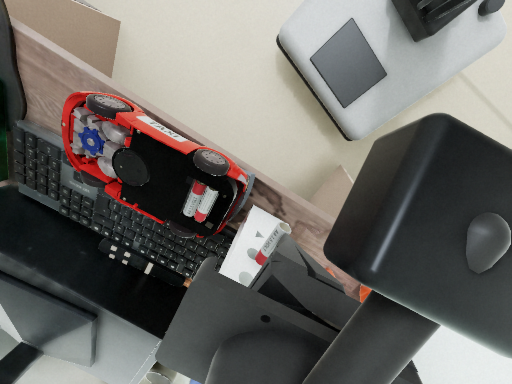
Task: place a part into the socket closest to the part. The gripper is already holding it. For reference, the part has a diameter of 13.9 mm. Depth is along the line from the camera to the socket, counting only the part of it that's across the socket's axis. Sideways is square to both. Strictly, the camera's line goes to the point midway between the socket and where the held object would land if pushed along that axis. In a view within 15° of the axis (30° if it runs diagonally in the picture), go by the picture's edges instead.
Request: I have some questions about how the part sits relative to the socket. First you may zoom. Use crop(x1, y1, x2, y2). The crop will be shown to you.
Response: crop(210, 200, 310, 300)
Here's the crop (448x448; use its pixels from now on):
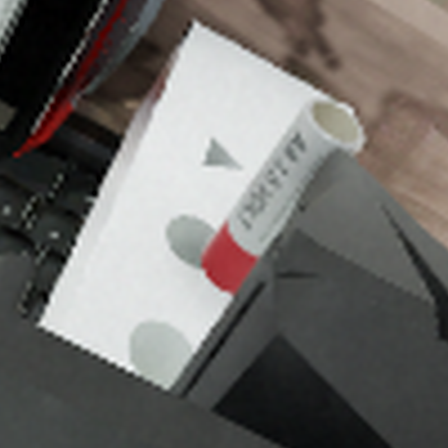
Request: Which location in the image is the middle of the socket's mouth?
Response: [195, 242]
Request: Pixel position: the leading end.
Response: [224, 273]
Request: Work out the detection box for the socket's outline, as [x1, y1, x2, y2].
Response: [165, 214, 224, 270]
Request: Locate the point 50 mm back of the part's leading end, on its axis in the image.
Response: [335, 121]
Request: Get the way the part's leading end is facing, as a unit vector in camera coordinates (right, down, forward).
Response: [-0.44, 0.77, 0.46]
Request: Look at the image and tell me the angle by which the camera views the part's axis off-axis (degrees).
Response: 48 deg
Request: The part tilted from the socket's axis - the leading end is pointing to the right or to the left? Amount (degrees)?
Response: right, 1 deg
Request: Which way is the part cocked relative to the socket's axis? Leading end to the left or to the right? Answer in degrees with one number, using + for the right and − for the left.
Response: 1
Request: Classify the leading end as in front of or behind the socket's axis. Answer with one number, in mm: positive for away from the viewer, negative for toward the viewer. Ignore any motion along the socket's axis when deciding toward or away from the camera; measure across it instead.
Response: -5.8
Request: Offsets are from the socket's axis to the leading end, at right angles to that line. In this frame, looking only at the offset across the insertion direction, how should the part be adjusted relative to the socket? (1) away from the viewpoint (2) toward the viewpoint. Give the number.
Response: 1
